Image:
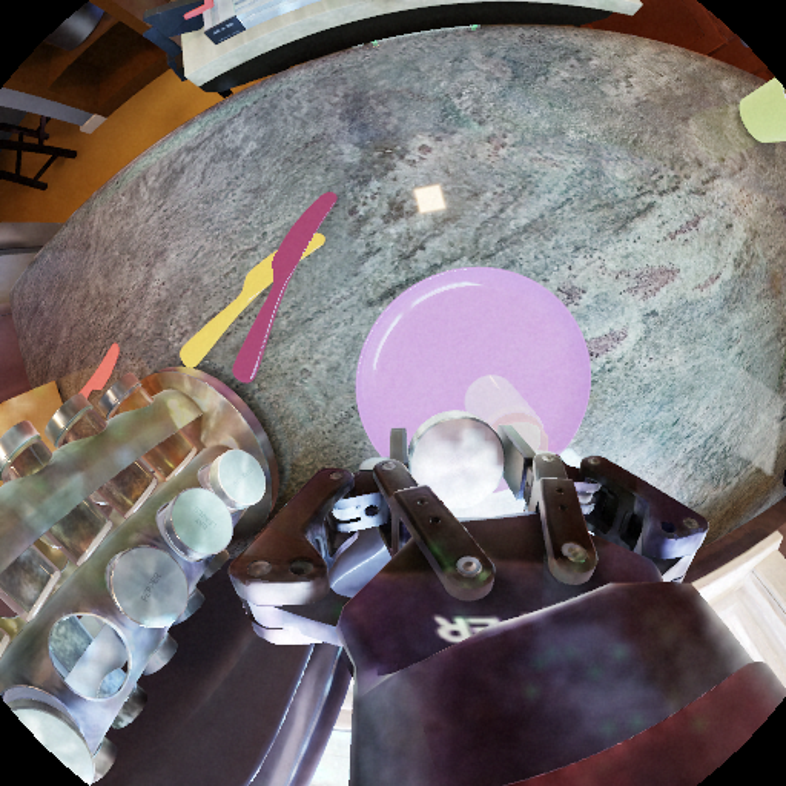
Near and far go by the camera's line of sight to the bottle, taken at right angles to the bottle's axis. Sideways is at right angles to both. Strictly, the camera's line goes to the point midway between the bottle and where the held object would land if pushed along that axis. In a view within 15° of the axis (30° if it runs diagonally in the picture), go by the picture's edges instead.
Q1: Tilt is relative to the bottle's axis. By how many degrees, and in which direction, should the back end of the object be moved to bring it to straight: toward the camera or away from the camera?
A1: 8°, away from the camera
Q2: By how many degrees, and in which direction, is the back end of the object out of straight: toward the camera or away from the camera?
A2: 8°, toward the camera
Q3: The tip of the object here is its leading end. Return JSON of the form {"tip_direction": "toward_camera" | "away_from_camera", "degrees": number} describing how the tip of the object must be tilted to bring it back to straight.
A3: {"tip_direction": "toward_camera", "degrees": 8}
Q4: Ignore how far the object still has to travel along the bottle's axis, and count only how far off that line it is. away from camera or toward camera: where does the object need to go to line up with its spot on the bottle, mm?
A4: away from camera, 26.8 mm
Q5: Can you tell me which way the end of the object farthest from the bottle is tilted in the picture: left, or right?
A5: Right
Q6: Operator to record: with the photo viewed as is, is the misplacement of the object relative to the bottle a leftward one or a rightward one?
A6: Leftward
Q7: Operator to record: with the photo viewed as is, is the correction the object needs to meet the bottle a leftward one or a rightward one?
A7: Rightward
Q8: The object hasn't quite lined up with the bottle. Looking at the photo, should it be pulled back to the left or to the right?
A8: It should be pulled back to the right.
